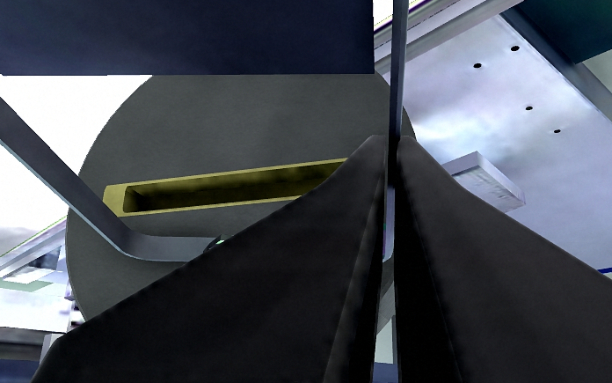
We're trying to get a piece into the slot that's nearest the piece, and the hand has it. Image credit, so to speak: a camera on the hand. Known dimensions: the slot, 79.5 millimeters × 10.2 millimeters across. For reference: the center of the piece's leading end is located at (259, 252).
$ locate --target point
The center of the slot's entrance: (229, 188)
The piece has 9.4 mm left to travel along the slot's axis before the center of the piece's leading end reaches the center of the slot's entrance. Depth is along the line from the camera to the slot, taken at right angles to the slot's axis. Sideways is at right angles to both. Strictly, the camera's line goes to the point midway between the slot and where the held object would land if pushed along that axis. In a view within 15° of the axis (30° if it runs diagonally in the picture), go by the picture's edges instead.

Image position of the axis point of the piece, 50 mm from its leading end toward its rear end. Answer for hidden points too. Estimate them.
(210, 164)
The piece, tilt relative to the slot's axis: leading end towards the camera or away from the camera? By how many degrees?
away, 5°
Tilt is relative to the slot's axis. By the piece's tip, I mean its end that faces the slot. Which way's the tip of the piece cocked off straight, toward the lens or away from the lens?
Away
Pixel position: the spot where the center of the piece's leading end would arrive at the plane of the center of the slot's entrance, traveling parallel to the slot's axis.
(270, 260)
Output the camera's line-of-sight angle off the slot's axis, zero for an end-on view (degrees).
34°
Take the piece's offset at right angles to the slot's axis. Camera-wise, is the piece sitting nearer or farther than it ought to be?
nearer
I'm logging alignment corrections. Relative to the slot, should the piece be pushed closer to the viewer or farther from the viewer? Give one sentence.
It should be pushed farther from the viewer.
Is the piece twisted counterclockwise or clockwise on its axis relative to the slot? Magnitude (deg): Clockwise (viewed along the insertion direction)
clockwise, 2°
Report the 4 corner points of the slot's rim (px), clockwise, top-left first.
(126, 186), (346, 161), (347, 190), (121, 213)
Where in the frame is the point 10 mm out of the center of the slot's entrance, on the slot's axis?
(216, 176)
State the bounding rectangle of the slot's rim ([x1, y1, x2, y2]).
[121, 161, 347, 213]
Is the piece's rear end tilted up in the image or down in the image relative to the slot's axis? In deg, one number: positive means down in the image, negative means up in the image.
-11
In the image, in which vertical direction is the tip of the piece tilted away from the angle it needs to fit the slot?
Down
